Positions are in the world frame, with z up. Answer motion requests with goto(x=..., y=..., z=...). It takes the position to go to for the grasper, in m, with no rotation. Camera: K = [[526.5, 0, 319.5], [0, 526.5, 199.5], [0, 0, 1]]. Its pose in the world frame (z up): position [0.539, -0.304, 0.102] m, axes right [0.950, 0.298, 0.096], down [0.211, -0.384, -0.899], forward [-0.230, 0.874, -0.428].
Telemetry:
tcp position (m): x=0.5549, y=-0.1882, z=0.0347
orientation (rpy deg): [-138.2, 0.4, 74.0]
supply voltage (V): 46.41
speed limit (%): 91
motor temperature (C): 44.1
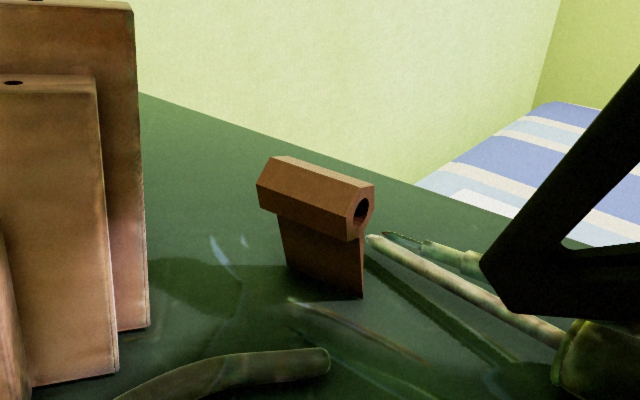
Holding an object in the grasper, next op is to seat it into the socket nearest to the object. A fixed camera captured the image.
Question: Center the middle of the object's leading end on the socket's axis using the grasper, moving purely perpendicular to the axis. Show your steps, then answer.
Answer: Now at x=0.5549, y=-0.1882, z=0.0347
Move by x=0.0014, y=0.0050, z=0.0005
x: 0.5549 + 0.0014 = 0.5563
y: -0.1882 + 0.0050 = -0.1832
z: 0.0347 + 0.0005 = 0.0352
Answer: goto(x=0.5563, y=-0.1832, z=0.0352)
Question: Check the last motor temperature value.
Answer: 44.1 C
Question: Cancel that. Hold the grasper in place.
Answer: goto(x=0.5549, y=-0.1882, z=0.0347)
